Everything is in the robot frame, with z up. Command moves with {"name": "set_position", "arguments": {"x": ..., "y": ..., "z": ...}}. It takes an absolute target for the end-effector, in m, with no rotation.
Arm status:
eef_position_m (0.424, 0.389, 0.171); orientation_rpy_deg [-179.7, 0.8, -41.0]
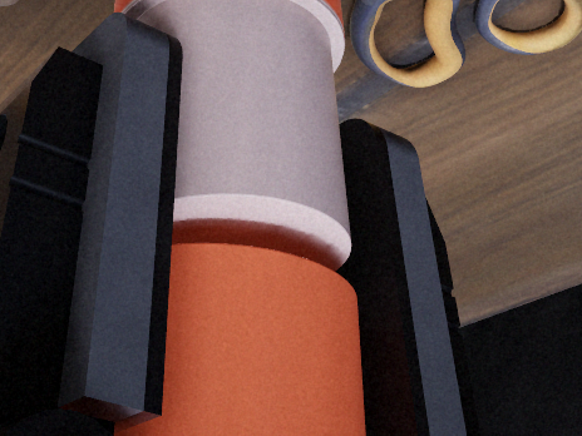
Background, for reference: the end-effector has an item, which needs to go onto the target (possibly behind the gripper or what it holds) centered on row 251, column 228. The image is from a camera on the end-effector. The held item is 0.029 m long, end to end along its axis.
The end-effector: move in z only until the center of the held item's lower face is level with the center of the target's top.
{"name": "set_position", "arguments": {"x": 0.424, "y": 0.389, "z": 0.168}}

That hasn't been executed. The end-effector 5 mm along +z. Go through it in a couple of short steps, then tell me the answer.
Now at (0.424, 0.389, 0.171)
Move by (0.000, 0.000, 0.005)
x: 0.424 + 0.000 = 0.424
y: 0.389 + 0.000 = 0.389
z: 0.171 + 0.005 = 0.176
Final answer: {"name": "set_position", "arguments": {"x": 0.424, "y": 0.389, "z": 0.176}}
